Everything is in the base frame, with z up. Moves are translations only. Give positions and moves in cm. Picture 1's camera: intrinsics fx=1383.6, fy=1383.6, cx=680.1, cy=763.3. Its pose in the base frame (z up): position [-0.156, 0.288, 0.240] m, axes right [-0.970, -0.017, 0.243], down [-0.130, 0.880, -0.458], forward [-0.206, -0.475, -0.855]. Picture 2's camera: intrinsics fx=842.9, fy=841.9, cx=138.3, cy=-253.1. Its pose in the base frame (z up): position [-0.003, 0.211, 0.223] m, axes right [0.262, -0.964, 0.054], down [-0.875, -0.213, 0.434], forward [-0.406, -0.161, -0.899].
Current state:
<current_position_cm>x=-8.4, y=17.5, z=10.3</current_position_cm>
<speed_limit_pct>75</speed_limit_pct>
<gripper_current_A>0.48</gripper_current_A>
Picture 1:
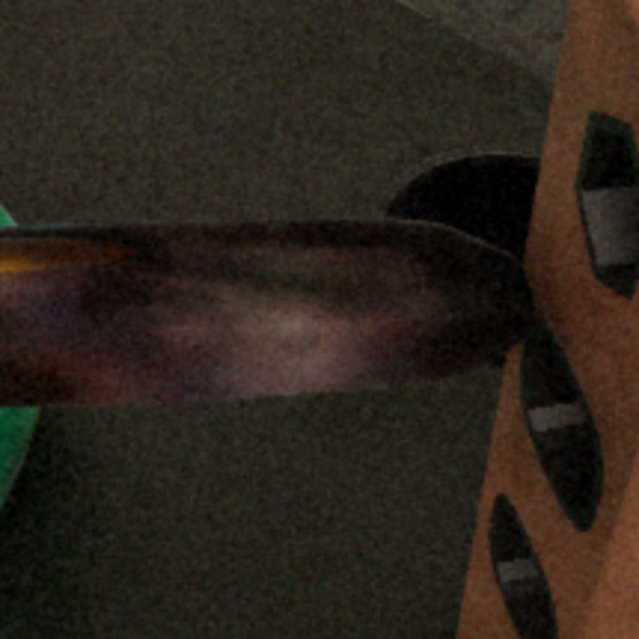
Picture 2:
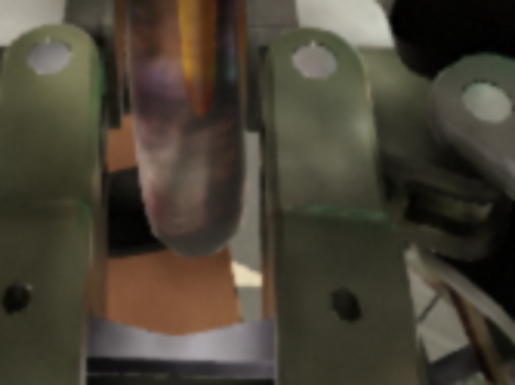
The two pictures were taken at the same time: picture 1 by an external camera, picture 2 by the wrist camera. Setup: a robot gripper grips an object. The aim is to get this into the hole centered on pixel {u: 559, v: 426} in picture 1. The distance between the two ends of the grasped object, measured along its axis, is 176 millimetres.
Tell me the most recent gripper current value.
0.48 A

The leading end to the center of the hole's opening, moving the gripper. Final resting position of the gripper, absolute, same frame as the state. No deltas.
x=-9.1, y=18.6, z=9.2
